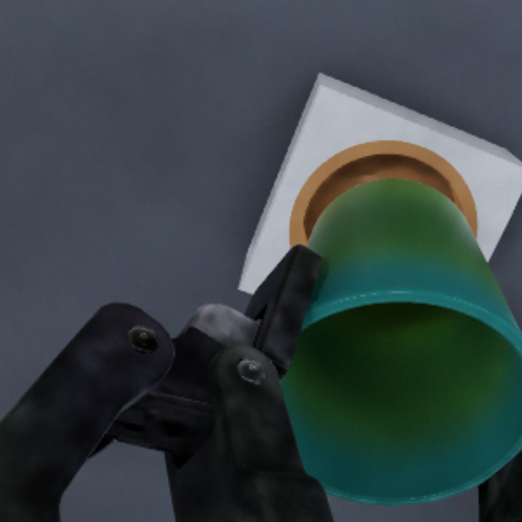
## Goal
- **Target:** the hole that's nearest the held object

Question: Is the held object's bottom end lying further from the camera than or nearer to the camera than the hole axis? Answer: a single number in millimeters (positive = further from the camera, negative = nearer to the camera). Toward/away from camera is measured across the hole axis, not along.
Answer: -4.8
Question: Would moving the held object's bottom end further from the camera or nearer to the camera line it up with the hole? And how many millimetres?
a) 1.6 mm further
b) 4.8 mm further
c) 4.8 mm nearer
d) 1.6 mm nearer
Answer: b
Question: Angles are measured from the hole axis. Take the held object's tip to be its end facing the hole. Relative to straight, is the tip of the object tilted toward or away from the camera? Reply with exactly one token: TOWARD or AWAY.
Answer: TOWARD
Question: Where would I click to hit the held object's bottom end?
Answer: (391, 250)
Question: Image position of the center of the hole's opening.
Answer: (384, 233)
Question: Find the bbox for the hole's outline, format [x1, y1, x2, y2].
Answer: [302, 154, 465, 306]
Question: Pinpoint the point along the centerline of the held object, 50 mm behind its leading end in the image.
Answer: (394, 344)
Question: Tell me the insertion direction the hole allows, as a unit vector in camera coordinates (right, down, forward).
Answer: [-0.07, -0.20, 0.98]
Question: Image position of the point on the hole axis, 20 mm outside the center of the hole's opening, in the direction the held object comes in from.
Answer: (390, 254)
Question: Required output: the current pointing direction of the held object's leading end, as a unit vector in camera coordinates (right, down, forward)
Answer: [0.02, -0.31, 0.95]
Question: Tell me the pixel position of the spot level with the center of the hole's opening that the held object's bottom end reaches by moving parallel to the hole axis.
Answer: (382, 221)
